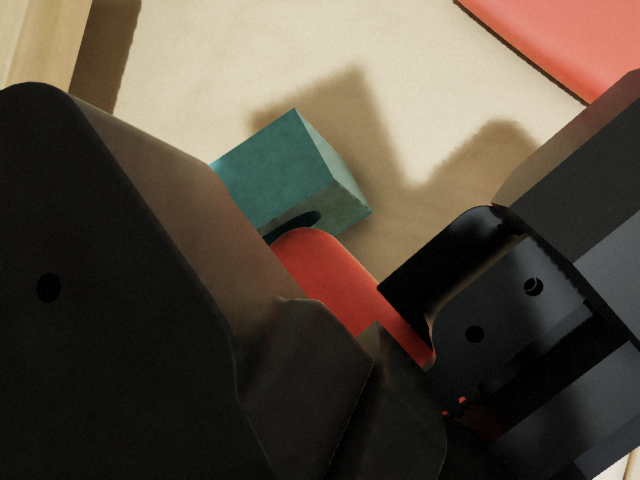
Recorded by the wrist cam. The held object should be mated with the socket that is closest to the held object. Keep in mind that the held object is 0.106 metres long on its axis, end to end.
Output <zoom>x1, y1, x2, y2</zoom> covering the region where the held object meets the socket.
<zoom>190, 160, 370, 340</zoom>
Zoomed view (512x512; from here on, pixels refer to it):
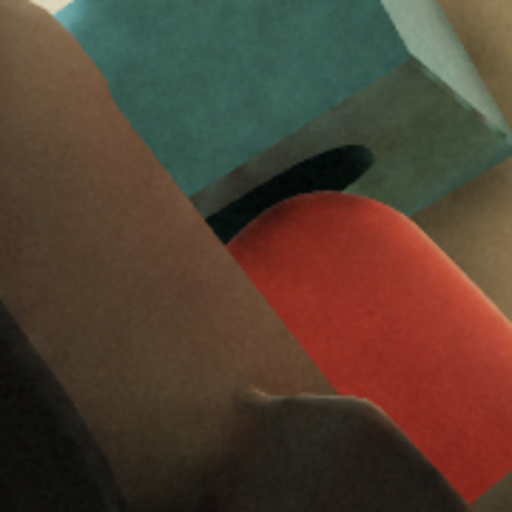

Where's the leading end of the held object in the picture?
(257, 232)

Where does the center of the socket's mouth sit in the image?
(256, 217)

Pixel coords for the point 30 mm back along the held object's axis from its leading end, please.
(389, 408)

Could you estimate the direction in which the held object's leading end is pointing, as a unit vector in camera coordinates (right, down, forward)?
[-0.58, -0.73, 0.35]

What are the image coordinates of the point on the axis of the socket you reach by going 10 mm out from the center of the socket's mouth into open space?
(288, 281)

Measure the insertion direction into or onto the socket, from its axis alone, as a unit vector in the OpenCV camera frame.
[-0.45, -0.85, 0.25]

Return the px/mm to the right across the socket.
7.4

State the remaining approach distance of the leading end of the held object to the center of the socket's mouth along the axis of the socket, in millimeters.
2.6 mm

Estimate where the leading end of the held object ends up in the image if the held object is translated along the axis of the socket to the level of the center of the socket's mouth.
(249, 216)

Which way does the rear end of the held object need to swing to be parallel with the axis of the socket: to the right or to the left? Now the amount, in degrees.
left, 9°

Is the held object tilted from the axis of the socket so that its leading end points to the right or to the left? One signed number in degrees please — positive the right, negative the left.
-9

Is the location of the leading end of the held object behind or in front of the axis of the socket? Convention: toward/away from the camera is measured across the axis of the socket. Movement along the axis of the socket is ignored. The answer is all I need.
in front

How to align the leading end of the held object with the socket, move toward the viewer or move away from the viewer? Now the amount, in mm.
away, 2.0 mm

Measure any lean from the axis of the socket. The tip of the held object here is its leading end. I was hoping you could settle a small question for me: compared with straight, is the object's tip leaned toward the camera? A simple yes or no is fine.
No

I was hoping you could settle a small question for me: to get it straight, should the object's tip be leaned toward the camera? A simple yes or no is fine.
Yes
